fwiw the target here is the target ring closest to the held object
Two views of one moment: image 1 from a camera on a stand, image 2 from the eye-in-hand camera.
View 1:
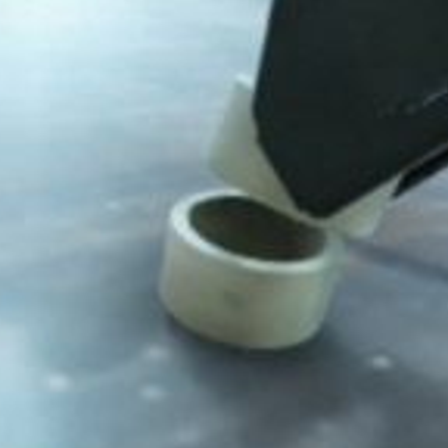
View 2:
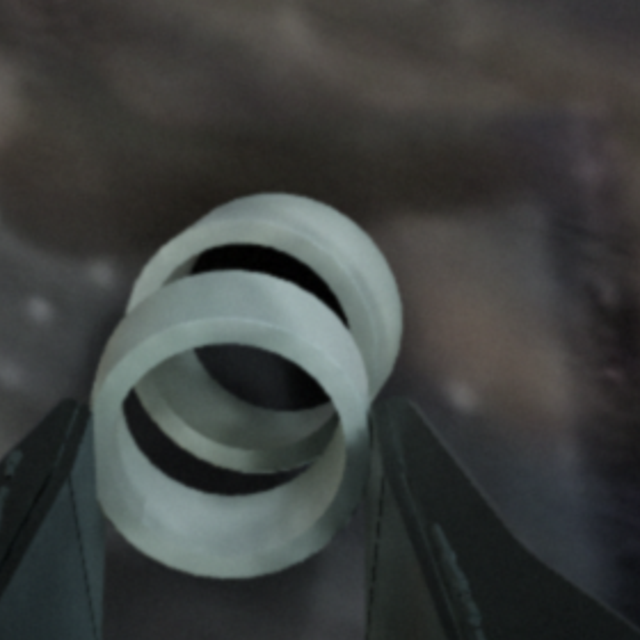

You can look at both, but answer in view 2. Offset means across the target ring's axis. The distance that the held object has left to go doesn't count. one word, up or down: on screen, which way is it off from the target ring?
down

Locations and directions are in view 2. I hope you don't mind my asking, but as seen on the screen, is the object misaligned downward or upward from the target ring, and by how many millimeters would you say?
Downward, 2.5 mm

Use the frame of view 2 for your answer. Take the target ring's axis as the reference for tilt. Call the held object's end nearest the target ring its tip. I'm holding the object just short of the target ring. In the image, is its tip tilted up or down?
Up

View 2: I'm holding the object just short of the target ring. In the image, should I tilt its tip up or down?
Down

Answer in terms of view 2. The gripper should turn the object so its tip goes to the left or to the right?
So the tip goes to the right.

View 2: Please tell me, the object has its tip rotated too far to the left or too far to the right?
Too far to the left.

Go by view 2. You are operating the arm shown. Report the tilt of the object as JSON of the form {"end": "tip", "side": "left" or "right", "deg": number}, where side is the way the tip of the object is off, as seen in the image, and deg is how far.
{"end": "tip", "side": "left", "deg": 14}
